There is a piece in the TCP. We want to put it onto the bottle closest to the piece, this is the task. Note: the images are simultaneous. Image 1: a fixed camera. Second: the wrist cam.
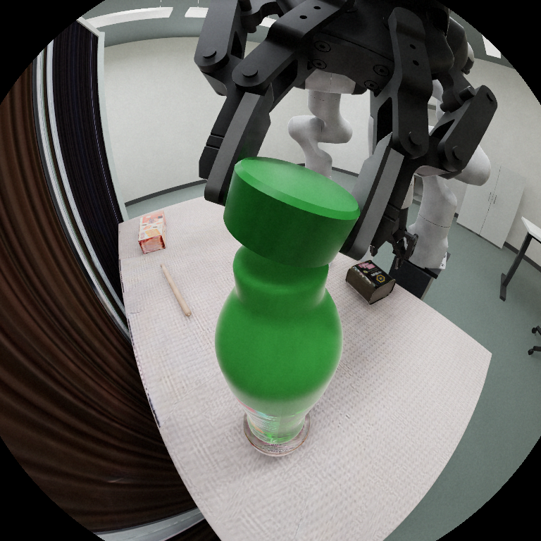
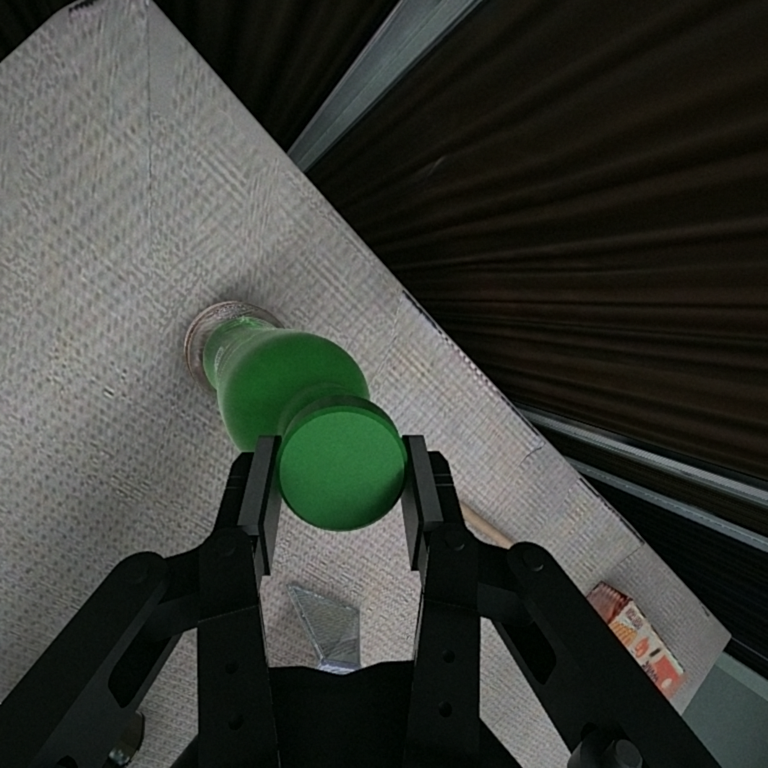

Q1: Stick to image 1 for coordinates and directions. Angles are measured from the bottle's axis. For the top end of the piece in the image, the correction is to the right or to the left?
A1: left

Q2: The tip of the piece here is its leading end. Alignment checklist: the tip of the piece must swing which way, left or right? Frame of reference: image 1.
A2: right

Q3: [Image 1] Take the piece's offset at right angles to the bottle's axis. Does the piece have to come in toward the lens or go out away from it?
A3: in

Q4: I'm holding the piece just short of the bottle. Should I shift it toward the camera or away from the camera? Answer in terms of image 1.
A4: I should shift it toward the camera.

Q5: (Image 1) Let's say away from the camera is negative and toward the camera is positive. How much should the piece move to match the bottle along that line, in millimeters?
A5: +2.9 mm

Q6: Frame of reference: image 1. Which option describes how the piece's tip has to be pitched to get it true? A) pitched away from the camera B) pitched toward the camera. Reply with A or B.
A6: B

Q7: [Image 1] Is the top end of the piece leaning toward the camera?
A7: Yes
